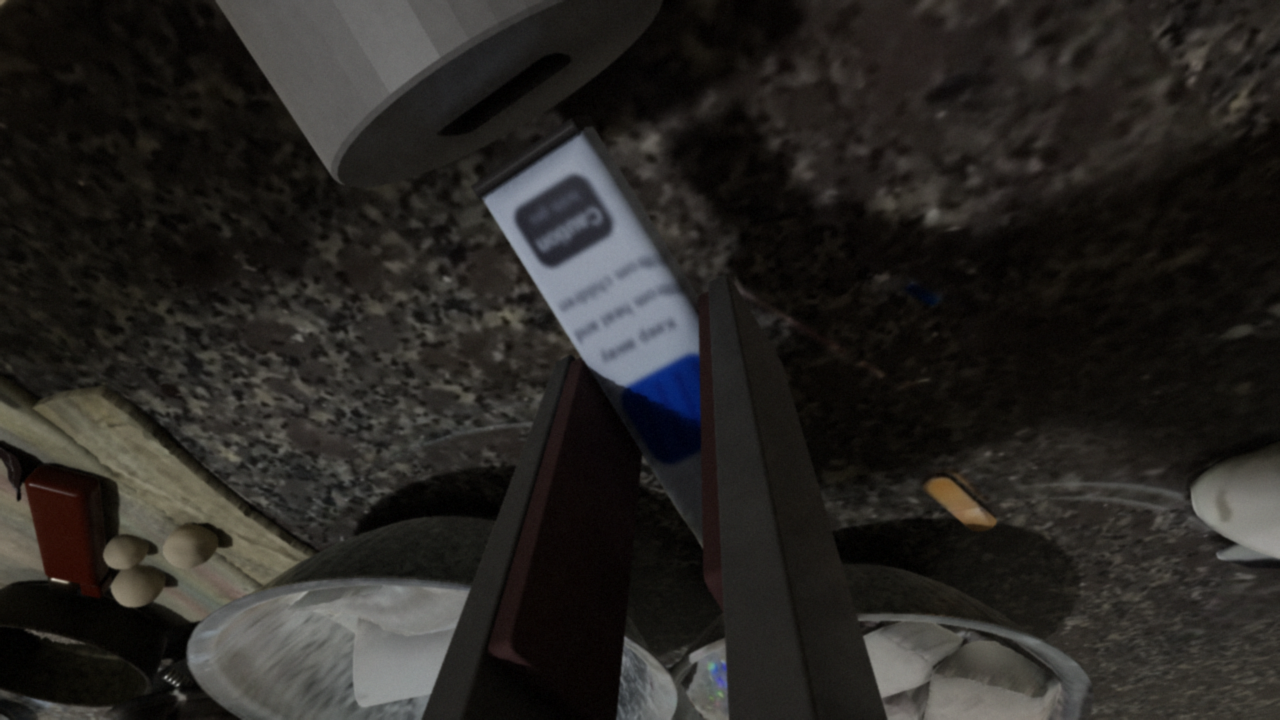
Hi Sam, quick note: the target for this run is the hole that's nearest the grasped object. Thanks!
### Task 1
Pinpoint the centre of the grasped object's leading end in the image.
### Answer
(530, 150)
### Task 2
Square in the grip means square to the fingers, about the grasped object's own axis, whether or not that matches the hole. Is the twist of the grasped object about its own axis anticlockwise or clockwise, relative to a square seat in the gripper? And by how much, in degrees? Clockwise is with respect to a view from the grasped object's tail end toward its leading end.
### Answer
Anticlockwise, 1 degree
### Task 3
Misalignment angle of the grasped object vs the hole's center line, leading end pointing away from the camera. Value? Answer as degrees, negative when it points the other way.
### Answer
-1
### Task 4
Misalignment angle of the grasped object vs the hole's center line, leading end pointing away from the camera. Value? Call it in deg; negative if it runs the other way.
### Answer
-1
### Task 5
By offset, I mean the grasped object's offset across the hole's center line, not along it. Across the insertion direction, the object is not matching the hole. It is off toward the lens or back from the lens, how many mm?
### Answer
Back from the lens, 3 mm.
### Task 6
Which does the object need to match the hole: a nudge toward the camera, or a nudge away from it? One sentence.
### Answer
It needs a nudge toward the camera.
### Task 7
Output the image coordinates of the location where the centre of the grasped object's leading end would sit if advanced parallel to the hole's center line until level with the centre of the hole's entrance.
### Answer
(503, 103)
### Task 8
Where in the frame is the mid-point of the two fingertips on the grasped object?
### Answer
(667, 366)
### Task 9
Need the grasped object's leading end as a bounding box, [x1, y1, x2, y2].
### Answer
[468, 115, 591, 186]
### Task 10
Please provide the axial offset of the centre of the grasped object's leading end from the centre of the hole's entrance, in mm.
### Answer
8 mm
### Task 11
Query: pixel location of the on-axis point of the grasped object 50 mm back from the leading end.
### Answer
(685, 410)
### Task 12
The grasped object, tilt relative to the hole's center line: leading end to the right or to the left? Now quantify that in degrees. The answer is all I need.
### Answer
Left, 1 degree
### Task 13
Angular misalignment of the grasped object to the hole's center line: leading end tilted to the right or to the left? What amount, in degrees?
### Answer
Left, 1 degree
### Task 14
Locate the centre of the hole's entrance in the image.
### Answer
(505, 96)
